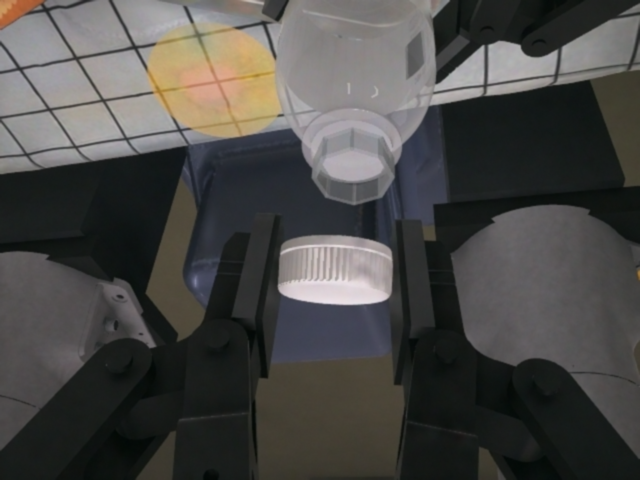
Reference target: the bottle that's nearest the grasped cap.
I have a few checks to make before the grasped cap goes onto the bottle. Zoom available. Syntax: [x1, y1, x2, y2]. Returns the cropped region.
[170, 70, 470, 370]
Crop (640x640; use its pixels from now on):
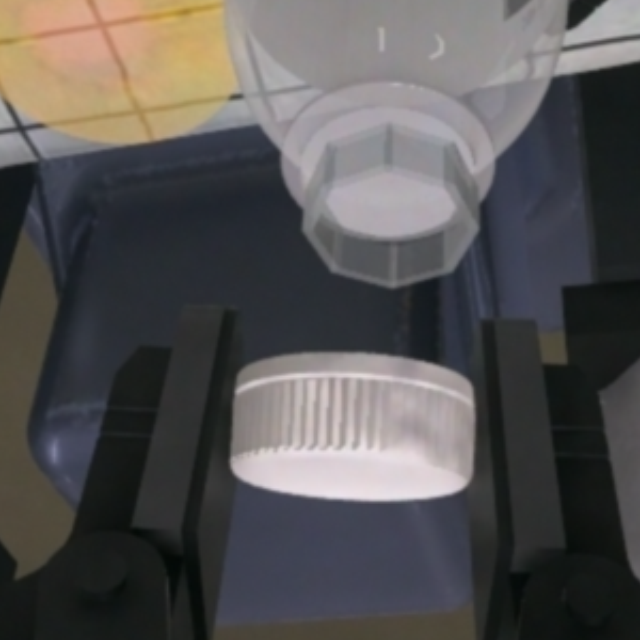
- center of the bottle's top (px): (390, 229)
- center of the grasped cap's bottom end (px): (354, 384)
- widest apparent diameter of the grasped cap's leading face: 238 px
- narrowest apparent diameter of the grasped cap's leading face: 61 px
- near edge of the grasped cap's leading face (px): (354, 351)
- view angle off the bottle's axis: 46 degrees
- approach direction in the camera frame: [0.07, -0.79, 0.62]
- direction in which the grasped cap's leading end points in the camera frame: [0.06, -0.96, 0.27]
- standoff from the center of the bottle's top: 28.7 mm
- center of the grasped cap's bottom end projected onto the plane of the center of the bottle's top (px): (364, 218)
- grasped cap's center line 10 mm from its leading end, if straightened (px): (350, 452)
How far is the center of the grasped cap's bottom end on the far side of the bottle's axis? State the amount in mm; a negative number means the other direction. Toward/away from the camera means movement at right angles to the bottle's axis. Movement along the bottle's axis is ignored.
-1.8
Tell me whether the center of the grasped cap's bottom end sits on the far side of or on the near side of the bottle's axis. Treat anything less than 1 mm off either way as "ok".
near side
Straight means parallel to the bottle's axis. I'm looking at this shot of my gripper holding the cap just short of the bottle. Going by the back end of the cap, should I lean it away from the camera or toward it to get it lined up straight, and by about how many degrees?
Toward the camera, 22°
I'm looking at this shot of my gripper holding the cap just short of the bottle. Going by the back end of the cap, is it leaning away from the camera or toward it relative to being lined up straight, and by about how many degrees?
Away from the camera, 22°
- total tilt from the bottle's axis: 22 degrees
